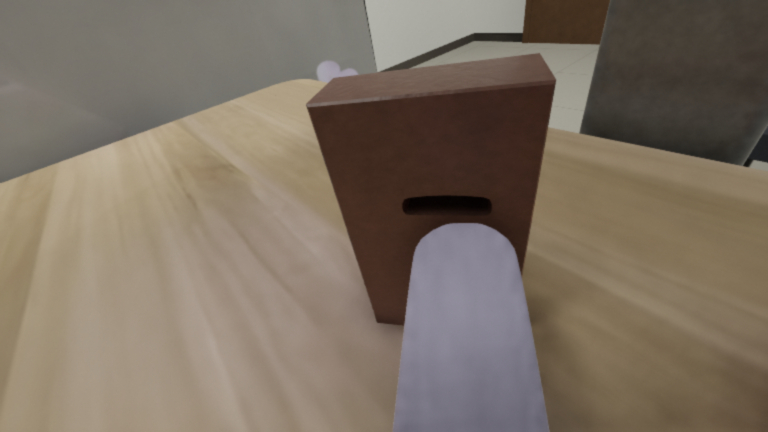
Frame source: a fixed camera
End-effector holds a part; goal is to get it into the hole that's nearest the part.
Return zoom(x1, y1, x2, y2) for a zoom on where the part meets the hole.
zoom(290, 62, 660, 432)
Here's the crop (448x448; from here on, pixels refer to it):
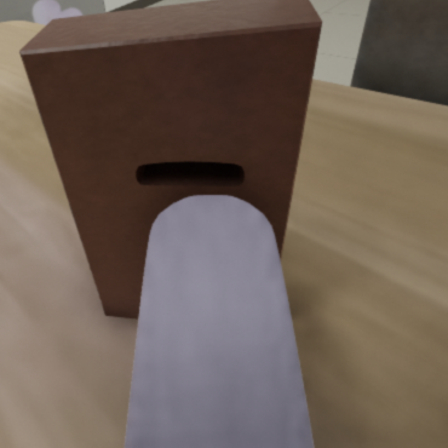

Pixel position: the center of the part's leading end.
(212, 198)

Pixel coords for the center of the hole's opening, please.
(188, 173)

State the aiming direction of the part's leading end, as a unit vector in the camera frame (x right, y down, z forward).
[0.22, -0.58, 0.78]

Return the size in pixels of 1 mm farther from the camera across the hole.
3.6

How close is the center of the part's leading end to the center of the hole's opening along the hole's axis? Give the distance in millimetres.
13.4 mm

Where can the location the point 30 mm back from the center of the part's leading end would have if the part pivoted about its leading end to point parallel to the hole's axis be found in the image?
(207, 361)

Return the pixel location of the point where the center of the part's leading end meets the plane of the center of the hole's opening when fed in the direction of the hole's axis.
(213, 155)

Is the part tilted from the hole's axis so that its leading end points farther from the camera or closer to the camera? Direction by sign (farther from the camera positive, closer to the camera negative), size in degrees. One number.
4

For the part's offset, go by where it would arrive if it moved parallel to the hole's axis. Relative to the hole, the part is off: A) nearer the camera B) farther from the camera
A

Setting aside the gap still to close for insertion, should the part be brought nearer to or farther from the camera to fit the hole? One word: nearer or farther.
farther
